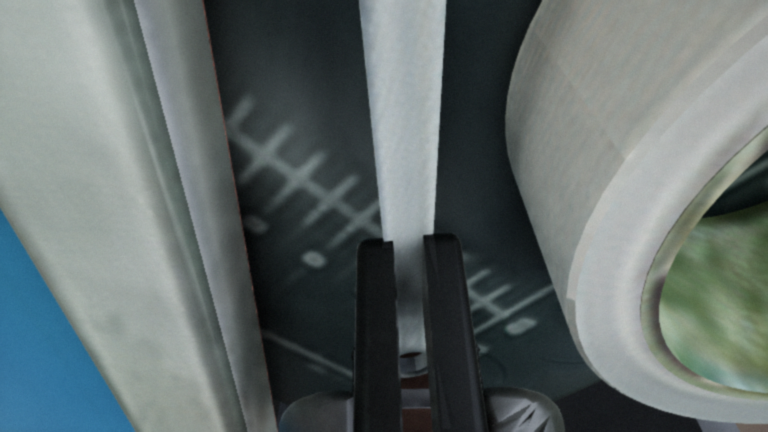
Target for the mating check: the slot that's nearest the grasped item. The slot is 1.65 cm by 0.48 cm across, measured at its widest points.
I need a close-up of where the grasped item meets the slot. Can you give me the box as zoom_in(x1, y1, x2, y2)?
zoom_in(260, 180, 500, 420)
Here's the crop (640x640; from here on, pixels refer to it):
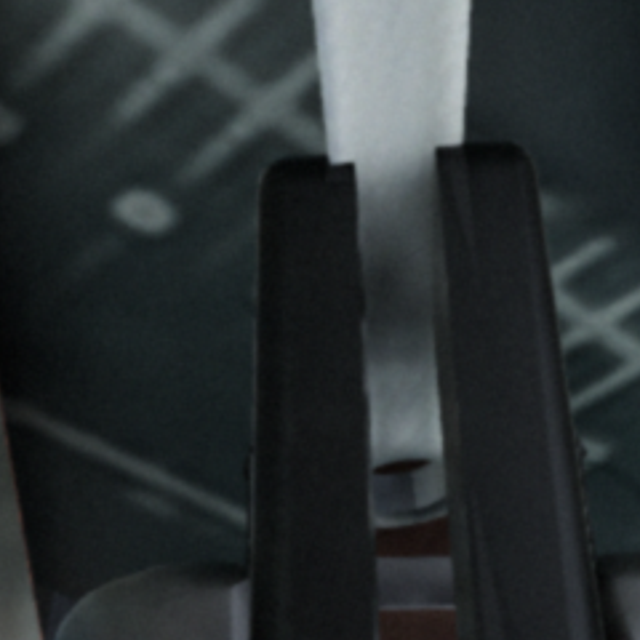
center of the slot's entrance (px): [397, 582]
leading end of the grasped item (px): [399, 507]
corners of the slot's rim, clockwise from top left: [313, 561], [480, 558], [485, 604], [312, 607]
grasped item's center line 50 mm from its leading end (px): [392, 184]
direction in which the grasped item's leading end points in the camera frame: [0.05, 0.70, 0.71]
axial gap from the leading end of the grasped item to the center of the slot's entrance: 2.4 mm
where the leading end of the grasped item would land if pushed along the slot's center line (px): [399, 520]
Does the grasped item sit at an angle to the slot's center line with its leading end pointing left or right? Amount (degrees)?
right, 0.5°
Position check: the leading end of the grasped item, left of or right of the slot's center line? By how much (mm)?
right, 0.2 mm
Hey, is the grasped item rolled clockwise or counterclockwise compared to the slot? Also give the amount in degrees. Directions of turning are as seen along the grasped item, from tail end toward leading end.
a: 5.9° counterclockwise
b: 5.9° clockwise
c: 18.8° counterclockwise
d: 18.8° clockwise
a
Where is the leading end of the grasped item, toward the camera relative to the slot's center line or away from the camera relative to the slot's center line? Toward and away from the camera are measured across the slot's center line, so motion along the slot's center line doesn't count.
away
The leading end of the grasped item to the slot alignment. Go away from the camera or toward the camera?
toward
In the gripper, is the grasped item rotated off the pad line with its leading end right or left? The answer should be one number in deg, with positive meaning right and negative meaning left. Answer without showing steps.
-0.3
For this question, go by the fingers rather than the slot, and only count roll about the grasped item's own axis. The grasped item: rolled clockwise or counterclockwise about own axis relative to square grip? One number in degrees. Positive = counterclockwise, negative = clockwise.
+5.2
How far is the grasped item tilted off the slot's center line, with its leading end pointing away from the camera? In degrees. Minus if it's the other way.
+5.7
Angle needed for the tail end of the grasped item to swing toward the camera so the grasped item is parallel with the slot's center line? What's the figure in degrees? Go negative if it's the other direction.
-5.7
